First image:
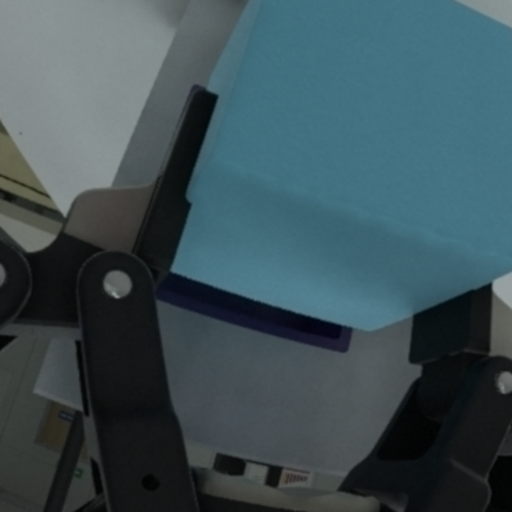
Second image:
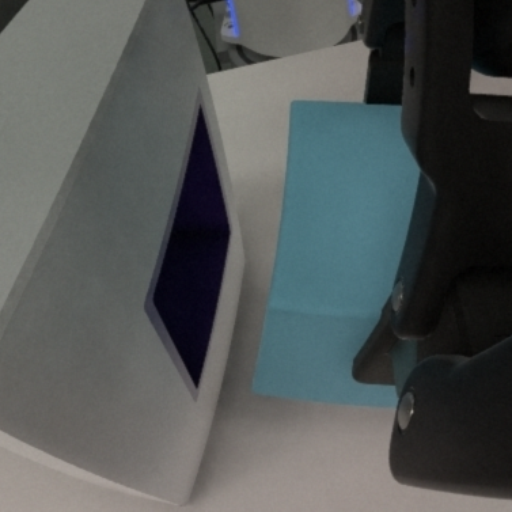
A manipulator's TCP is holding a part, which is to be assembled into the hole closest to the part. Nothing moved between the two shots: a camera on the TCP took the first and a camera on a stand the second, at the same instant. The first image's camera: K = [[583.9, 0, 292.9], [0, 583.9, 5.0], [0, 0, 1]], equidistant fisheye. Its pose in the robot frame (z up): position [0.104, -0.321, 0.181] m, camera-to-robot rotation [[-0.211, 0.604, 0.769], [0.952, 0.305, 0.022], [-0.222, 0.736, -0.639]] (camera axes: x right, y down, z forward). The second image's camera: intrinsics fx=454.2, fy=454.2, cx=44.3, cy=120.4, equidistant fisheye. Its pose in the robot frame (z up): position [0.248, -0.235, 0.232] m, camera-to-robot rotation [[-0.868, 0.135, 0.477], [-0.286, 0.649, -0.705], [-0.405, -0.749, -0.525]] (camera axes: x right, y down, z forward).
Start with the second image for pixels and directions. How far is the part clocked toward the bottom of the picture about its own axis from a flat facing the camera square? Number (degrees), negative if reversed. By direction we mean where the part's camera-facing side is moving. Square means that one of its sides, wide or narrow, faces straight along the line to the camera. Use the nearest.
-32
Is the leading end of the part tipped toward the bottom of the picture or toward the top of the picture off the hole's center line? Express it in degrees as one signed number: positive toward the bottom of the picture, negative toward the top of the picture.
-6
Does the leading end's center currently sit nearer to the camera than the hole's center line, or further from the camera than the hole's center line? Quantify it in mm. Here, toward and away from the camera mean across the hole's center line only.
0.6 mm nearer
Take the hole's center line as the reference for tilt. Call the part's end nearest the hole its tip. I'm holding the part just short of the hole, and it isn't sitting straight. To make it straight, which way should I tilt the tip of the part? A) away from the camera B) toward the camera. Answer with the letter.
A
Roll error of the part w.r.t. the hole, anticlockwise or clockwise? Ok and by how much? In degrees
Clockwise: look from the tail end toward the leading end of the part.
0 deg
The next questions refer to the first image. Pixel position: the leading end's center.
(287, 197)
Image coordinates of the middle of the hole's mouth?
(265, 216)
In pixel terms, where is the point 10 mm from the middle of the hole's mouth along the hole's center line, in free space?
(274, 207)
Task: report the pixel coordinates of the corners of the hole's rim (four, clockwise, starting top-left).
(199, 95), (374, 158), (339, 340), (133, 278)
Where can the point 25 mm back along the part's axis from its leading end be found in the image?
(326, 158)
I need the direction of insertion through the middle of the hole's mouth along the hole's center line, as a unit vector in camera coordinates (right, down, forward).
[-0.31, 0.57, 0.76]
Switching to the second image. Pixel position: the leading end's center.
(277, 256)
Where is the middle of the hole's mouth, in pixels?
(204, 255)
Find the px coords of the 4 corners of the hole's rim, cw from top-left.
(200, 101), (230, 231), (197, 391), (151, 300)
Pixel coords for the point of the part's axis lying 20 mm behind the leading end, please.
(347, 263)
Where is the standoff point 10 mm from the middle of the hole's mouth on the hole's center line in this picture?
(238, 256)
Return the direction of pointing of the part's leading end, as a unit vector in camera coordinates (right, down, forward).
[-0.85, -0.04, 0.52]
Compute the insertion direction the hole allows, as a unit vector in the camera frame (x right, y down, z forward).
[-0.84, 0.07, 0.55]
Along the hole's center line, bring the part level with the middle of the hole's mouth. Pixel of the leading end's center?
(203, 255)
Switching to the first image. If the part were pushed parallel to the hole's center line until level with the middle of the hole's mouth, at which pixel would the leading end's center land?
(266, 218)
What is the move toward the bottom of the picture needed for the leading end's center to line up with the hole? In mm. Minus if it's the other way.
-0.6
